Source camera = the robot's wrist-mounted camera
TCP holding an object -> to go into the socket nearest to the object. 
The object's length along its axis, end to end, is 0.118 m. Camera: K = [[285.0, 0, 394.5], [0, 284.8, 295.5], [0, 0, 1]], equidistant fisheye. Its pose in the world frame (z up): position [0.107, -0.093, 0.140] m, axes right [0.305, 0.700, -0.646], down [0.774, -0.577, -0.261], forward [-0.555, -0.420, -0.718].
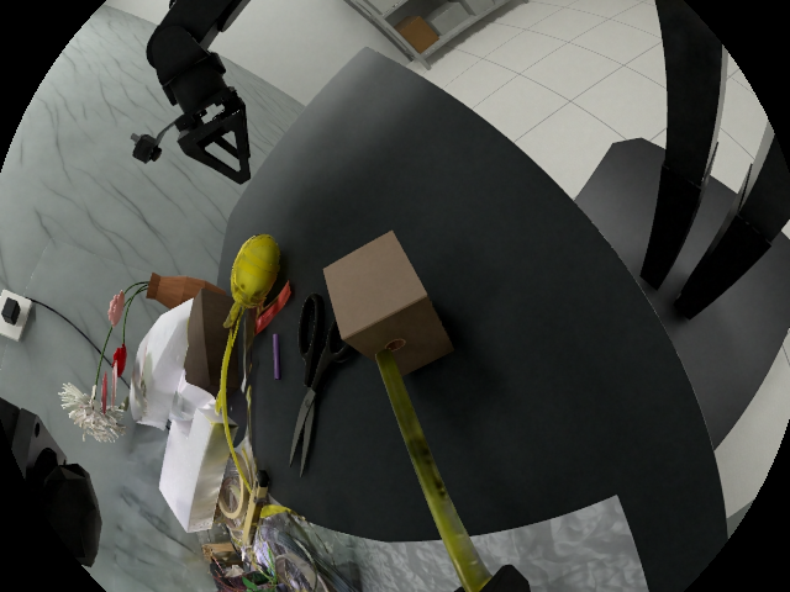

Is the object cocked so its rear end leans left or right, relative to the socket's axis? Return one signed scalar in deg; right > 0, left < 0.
0
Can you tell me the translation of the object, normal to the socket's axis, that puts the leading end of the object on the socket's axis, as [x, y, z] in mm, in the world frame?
[-0.2, 4.1, -5.0]
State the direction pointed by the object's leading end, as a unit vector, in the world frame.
[-0.99, -0.12, -0.11]
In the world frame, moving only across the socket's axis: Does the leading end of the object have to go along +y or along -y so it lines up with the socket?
+y
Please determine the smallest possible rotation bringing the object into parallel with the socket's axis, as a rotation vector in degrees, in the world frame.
[0, 6, -4]
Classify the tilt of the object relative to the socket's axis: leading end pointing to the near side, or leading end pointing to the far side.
Far side
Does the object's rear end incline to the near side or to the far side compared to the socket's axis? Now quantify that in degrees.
8° to the near side
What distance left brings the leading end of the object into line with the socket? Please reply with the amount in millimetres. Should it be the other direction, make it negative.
-6.2
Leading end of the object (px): [382, 351]
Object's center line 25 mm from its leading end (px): [401, 401]
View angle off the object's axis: 57°
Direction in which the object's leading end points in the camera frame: [-0.31, -0.66, 0.68]
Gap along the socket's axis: 1.7 mm
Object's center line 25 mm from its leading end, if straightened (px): [402, 404]
